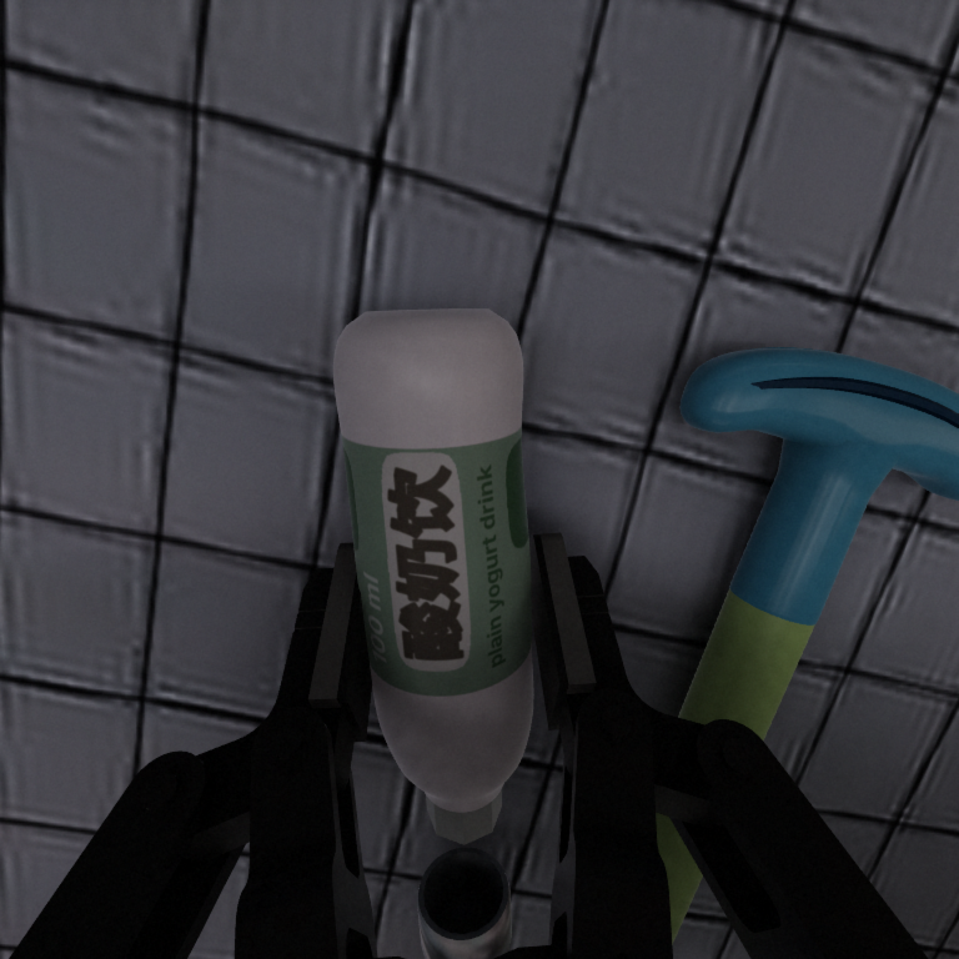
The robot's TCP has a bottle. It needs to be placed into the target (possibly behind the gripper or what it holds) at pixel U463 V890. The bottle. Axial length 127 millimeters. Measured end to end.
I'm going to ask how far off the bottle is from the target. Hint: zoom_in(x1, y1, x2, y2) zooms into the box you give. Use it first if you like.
zoom_in(260, 459, 760, 959)
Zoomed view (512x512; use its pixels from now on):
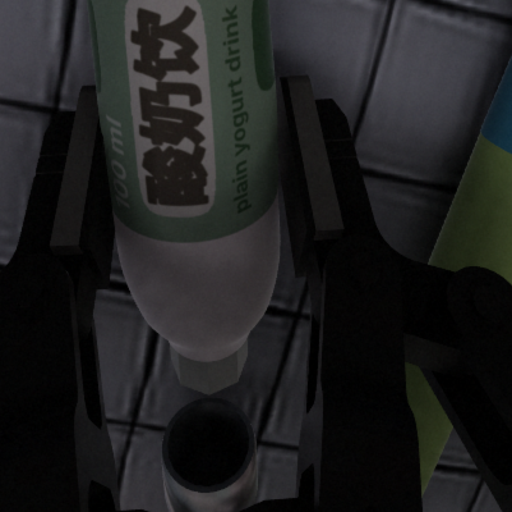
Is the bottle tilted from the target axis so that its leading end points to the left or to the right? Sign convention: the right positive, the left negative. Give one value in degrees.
-0.6
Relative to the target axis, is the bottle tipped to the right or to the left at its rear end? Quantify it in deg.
right, 0.6°
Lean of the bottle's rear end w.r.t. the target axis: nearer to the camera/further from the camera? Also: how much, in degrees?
nearer, 5.3°
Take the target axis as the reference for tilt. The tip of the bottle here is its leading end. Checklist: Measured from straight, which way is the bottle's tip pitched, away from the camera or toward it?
The tip is pitched 5.3° away from the camera.
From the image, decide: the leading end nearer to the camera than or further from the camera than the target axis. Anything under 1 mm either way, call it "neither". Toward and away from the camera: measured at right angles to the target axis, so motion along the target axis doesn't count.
further
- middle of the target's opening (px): [208, 441]
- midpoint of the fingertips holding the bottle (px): [197, 122]
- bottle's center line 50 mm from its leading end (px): [198, 196]
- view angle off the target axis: 37.9°
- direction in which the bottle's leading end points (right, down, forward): [0.04, 0.95, 0.32]
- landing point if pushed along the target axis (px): [215, 424]
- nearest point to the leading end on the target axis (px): [202, 372]
